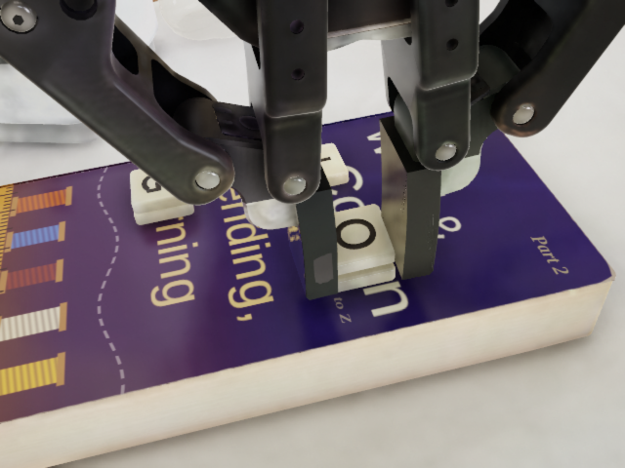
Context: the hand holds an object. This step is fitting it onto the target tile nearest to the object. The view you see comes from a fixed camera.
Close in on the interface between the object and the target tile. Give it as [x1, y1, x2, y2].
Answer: [270, 190, 420, 340]
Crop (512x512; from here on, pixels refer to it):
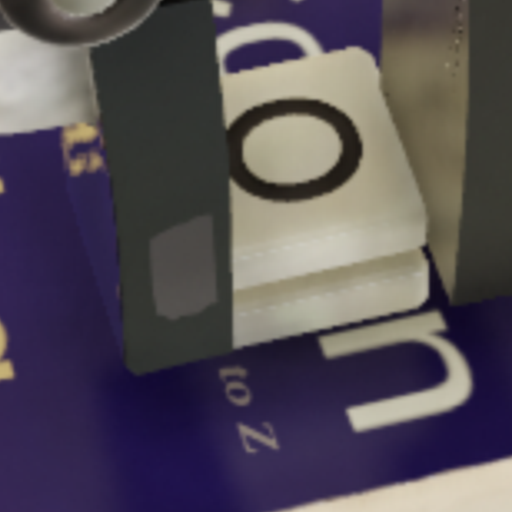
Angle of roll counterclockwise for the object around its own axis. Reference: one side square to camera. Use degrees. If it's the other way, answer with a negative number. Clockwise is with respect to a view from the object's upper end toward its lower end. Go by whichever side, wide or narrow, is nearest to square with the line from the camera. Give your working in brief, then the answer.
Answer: Across its lower end, its midline runs from (179, 205) to (400, 156)
Square to the camera, that would run from (175, 180) to (406, 181)
So it's rolled about 16° counterclockwise
Answer: +16
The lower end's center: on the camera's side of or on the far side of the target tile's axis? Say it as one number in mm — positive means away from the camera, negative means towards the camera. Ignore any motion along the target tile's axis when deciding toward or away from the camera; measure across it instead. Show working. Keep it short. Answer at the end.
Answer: Lower end at (290, 180), target tile at (292, 216)
Gap along the axis ≈ 6.2 mm
Pushed straight on, it lands at (292, 233)
Its miss has a component of 16.4 px towards the camera
Scale that way ≈ 8.21 px/mm
Offset = 16.4 / 8.21 = 2.0 mm
Answer: -2.0
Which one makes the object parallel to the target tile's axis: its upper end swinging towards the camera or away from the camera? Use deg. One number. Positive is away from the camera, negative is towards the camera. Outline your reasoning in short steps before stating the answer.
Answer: If it were straight, the object would be seen about 46° from end-on
It's seen about 37° from end-on
Its upper end leans 46 - 37 = 9° towards the camera, so its lower end points away from the camera
Answer: +9
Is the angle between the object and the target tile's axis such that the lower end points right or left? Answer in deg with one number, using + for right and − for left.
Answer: -2
